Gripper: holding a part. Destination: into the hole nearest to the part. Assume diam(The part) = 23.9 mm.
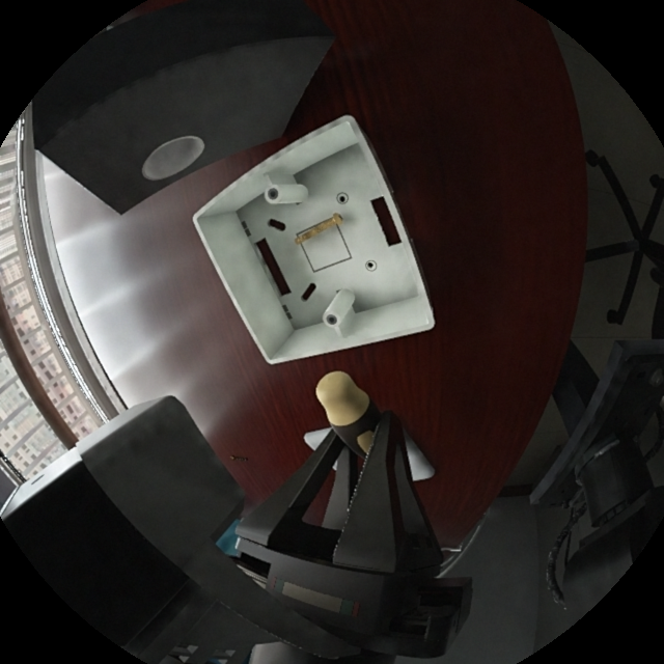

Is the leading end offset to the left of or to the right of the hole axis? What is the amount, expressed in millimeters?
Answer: 12.0 mm right

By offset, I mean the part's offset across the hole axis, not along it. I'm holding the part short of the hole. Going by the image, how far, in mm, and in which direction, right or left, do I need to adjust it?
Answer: 12.0 mm, left

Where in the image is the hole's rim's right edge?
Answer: (201, 143)

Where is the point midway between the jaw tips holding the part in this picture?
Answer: (368, 419)

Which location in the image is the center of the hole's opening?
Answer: (173, 158)

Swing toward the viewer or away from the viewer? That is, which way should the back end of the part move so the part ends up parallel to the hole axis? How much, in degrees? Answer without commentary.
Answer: 3° toward

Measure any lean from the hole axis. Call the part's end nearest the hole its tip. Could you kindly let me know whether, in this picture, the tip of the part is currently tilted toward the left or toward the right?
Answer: The tip is tilted toward the left.

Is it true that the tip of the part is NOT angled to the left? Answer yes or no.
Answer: no

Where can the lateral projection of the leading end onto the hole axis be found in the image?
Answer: (303, 392)

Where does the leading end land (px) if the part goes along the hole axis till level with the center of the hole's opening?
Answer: (199, 143)

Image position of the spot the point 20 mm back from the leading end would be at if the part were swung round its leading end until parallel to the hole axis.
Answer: (347, 411)

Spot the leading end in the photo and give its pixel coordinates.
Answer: (328, 378)

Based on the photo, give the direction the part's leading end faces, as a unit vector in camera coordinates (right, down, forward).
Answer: [-0.48, -0.79, -0.38]

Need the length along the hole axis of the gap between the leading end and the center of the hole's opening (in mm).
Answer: 113.2
